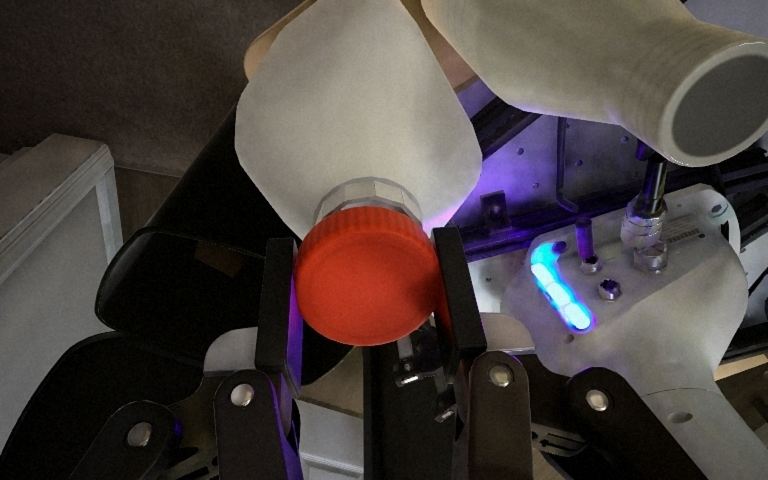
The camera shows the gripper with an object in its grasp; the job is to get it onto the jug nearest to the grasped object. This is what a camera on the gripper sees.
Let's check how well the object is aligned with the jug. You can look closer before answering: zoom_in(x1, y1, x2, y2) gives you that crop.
zoom_in(250, 170, 460, 380)
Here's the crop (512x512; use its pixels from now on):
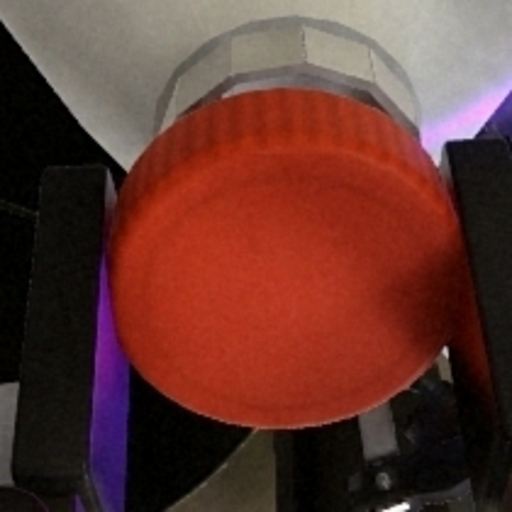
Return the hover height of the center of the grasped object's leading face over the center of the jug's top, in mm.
10 mm
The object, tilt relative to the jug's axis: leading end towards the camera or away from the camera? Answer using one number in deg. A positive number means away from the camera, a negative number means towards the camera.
5
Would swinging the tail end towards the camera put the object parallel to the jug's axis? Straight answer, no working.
no
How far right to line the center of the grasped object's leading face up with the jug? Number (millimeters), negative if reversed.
2
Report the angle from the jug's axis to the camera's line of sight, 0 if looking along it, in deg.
37 degrees
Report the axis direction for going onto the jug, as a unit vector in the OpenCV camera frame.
[-0.07, -0.59, 0.81]
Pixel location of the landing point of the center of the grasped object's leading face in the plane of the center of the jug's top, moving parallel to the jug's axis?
(280, 181)
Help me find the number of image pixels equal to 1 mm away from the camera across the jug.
6.3
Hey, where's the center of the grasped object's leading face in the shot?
(283, 233)
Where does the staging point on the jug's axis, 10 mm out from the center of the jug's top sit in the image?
(297, 231)
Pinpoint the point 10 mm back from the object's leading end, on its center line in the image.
(287, 284)
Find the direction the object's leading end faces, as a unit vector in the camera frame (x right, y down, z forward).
[-0.08, -0.51, 0.86]
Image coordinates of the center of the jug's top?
(293, 181)
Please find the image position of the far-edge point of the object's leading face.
(292, 361)
